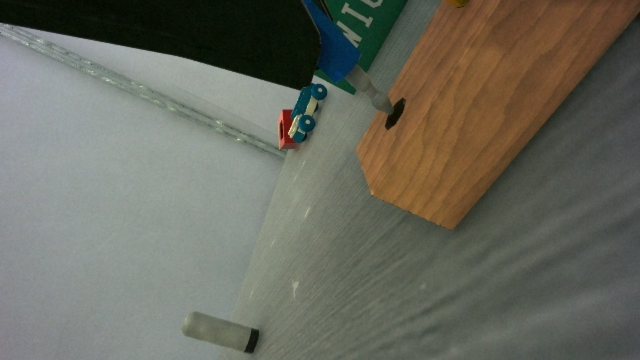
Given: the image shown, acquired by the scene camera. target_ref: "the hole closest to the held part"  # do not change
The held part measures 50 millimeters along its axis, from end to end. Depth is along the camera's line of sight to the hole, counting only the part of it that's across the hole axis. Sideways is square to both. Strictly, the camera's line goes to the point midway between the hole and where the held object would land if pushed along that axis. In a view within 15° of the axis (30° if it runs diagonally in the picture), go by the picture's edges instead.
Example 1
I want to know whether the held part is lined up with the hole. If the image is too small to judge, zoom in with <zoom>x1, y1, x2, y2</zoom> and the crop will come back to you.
<zoom>240, 0, 410, 170</zoom>
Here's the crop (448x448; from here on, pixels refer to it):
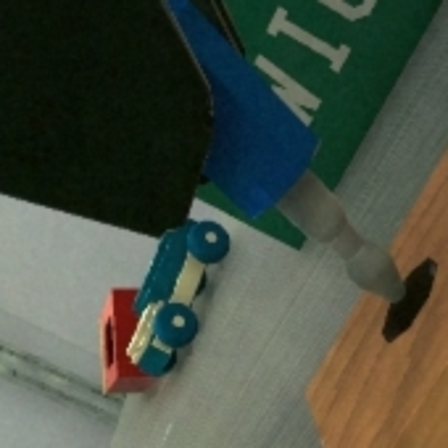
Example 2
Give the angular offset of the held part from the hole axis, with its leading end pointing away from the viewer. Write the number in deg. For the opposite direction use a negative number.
7
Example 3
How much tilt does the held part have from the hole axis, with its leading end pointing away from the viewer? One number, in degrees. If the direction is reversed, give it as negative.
7
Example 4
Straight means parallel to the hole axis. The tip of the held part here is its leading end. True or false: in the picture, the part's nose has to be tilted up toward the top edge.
True
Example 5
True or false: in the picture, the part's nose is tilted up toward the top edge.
False
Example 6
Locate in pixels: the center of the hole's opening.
(408, 300)
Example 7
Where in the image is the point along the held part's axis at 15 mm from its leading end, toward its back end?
(298, 194)
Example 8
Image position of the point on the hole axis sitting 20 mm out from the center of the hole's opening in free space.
(234, 210)
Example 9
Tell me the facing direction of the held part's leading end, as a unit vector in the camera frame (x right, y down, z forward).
[0.74, 0.56, 0.38]
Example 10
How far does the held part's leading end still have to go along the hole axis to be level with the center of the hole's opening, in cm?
0.10 cm
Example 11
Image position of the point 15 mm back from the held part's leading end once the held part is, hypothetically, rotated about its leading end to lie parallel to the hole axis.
(271, 230)
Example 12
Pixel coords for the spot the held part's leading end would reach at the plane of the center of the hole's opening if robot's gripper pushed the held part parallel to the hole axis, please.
(408, 301)
